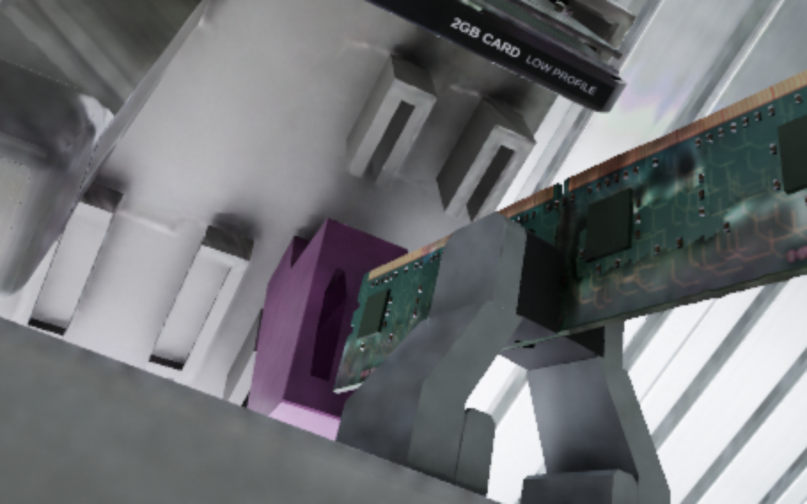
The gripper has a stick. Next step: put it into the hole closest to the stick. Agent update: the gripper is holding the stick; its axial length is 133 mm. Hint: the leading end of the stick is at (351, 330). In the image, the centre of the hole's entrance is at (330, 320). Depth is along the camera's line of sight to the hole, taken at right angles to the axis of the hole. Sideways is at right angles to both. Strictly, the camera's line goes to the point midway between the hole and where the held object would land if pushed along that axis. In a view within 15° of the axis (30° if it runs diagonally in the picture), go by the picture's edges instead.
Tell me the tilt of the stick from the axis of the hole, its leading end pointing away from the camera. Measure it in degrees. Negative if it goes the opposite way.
+6
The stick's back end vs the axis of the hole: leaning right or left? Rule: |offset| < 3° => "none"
Right
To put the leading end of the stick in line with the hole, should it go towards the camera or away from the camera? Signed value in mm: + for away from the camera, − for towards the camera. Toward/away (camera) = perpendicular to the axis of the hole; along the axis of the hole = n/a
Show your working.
Leading end at (351, 330), hole at (330, 320)
Gap along the axis ≈ 17.1 mm
Pushed straight in, it lands at (325, 358)
Its miss has a component of 31.3 px towards the camera
Scale that way ≈ 3.22 px/mm
Offset = 31.3 / 3.22 = 9.7 mm
Answer: +9.7
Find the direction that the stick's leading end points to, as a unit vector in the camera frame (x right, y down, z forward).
[-0.59, 0.37, 0.71]
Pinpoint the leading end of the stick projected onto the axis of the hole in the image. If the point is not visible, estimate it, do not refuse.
(355, 291)
